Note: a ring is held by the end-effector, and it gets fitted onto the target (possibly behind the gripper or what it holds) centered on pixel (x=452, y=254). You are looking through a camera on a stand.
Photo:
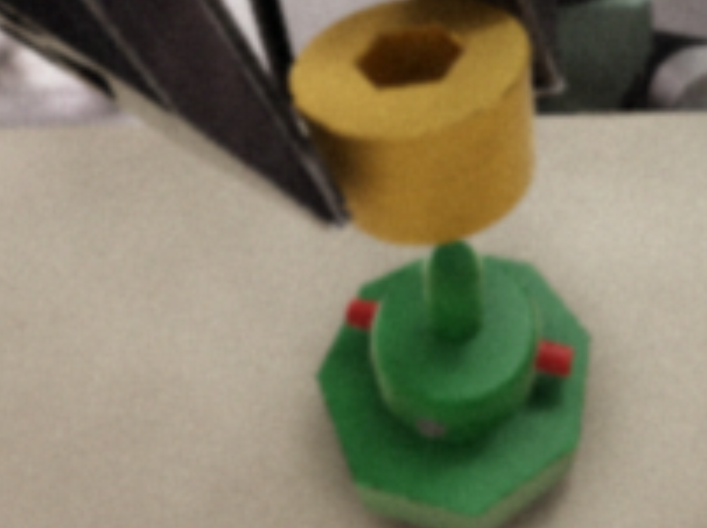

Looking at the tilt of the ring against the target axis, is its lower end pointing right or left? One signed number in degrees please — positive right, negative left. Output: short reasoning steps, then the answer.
Lower end at (435, 162)
10 mm back along its center line: (421, 103)
If it were straight, that would be at (430, 99)
The difference has a component of 9.4 px left
At about 8.63 px/mm, that's 9.4 / 8.63 = 1.1 mm
Its upper end leans asin(1.1 / 10) = 6° that way, so its lower end points right
So: 6
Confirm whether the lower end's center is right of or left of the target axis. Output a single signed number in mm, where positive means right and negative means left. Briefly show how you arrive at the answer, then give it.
Lower end at (435, 162), target at (452, 254)
Gap along the axis ≈ 16.5 mm
Pushed straight on, it lands at (441, 245)
Its miss has a component of 10.1 px left
Scale that way ≈ 6.89 px/mm
Offset = 10.1 / 6.89 = 1.5 mm
So: -1.5
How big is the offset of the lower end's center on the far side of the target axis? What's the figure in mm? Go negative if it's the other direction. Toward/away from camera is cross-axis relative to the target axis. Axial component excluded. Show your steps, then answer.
Lower end at (435, 162), target at (452, 254)
Gap along the axis ≈ 16.5 mm
Pushed straight on, it lands at (441, 245)
Its miss has a component of 10.3 px away from the camera
Scale that way ≈ 5.5 px/mm
Offset = 10.3 / 5.5 = 1.9 mm
So: 1.9
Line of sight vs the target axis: 38°
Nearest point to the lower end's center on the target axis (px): (447, 171)
